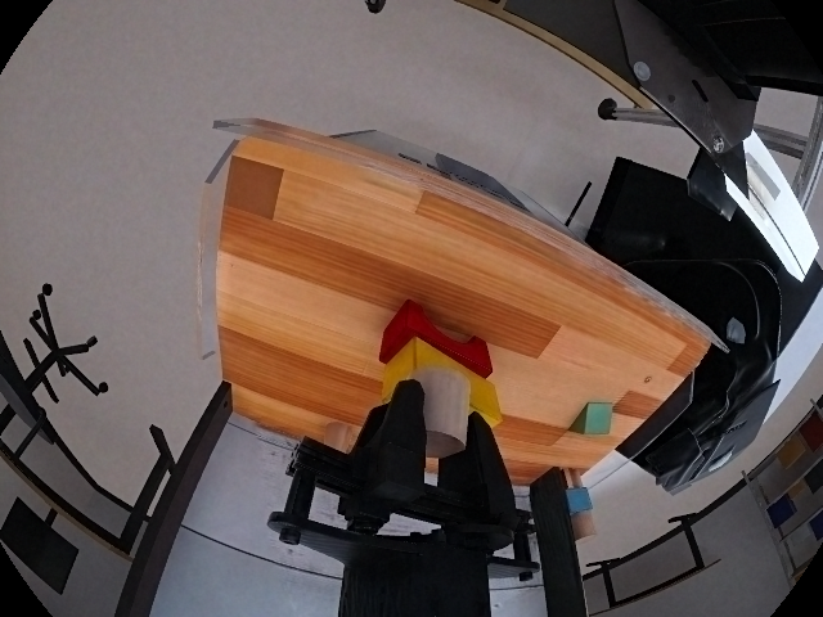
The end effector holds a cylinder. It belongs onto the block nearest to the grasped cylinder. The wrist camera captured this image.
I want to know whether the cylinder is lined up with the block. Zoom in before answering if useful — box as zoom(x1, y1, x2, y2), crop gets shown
zoom(240, 260, 580, 600)
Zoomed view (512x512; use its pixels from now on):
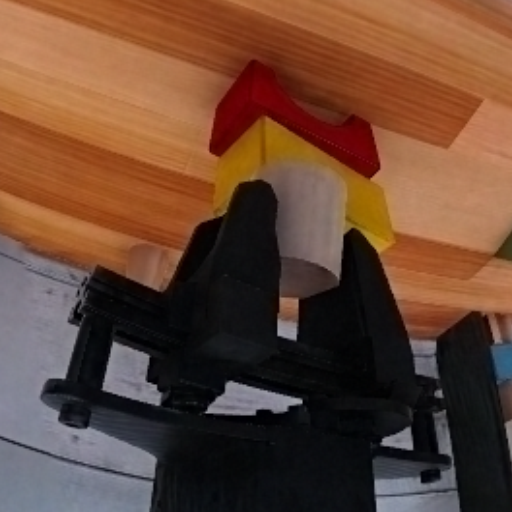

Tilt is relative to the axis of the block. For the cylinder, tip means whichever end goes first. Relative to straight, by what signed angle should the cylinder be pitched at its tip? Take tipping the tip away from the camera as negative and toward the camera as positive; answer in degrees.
-10°

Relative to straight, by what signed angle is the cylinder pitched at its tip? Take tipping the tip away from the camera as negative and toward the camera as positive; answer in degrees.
+10°

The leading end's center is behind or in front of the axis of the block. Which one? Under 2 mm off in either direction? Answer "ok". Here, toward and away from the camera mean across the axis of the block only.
In front

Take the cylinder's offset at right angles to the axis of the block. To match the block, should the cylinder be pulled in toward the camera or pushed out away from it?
Pushed out

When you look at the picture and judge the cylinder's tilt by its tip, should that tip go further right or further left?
The tip should go further left.

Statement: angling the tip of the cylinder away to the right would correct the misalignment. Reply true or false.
false

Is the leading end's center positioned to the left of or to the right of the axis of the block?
Left

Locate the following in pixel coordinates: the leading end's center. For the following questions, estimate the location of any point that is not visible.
(298, 187)

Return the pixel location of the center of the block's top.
(307, 233)

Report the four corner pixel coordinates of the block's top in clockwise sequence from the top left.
(210, 217), (263, 170), (397, 244), (342, 280)

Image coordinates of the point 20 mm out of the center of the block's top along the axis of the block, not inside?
(310, 281)

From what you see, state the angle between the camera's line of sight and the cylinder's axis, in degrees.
56°

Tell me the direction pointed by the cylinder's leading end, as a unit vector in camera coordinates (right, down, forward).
[0.17, -0.68, 0.72]

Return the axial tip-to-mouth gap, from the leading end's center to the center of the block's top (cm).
0.43 cm

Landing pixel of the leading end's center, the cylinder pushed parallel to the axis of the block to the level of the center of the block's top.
(298, 177)

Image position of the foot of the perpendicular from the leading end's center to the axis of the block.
(308, 242)

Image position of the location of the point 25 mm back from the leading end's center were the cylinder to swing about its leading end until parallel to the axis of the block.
(301, 254)
